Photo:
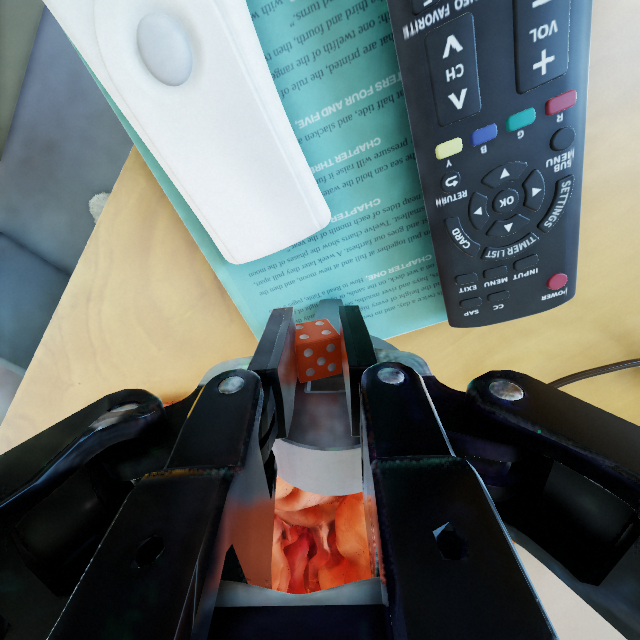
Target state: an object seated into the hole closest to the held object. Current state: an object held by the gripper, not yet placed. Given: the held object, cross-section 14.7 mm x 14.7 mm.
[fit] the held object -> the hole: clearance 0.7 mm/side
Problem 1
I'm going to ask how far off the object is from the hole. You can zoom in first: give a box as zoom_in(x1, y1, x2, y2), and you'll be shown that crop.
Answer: zoom_in(260, 280, 400, 420)
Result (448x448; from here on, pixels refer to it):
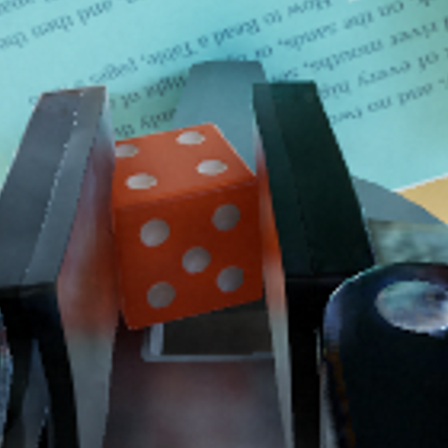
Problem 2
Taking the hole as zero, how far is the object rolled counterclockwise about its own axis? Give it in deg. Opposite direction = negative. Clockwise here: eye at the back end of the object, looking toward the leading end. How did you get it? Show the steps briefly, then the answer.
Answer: Across its leading end, its midline runs from (113, 294) to (242, 264)
Matched to the hole, that would run from (112, 281) to (246, 276)
So it's rolled about 19° counterclockwise
Answer: 19
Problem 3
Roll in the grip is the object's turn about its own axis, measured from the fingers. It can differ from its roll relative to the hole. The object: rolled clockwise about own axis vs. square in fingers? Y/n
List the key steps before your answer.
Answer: Across its leading end, its midline runs from (113, 294) to (242, 264)
Square in the fingers, that would run from (111, 283) to (246, 275)
So it's rolled about 17° counterclockwise
Answer: No
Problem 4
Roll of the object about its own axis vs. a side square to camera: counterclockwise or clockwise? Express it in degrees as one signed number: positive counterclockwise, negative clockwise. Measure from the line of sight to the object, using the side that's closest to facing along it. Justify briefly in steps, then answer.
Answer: Across its leading end, its midline runs from (113, 294) to (242, 264)
Square to the camera, that would run from (111, 285) to (245, 273)
So it's rolled about 13° counterclockwise
Answer: 13
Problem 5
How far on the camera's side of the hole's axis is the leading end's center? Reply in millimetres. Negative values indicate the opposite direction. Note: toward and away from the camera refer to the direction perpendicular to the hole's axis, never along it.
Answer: -2.8
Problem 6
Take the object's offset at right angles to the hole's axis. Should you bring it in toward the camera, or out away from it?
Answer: In toward the camera
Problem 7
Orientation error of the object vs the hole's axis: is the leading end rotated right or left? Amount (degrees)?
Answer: Right, 1°
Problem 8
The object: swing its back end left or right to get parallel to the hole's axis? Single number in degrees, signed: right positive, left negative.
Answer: 1
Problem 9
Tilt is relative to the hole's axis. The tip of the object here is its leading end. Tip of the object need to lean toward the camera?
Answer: No
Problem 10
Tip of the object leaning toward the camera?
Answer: Yes
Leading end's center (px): (178, 279)
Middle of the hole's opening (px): (229, 300)
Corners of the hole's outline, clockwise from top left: (158, 255), (298, 251), (311, 352), (149, 355)
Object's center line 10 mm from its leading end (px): (171, 199)
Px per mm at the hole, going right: 9.3
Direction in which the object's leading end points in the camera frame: [0.07, 0.90, 0.42]
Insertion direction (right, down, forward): [0.06, 0.86, 0.50]
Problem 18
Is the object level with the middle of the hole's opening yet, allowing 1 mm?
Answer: Yes
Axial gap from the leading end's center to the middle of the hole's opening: 1.0 mm
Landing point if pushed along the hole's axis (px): (179, 286)
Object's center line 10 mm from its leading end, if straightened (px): (172, 204)
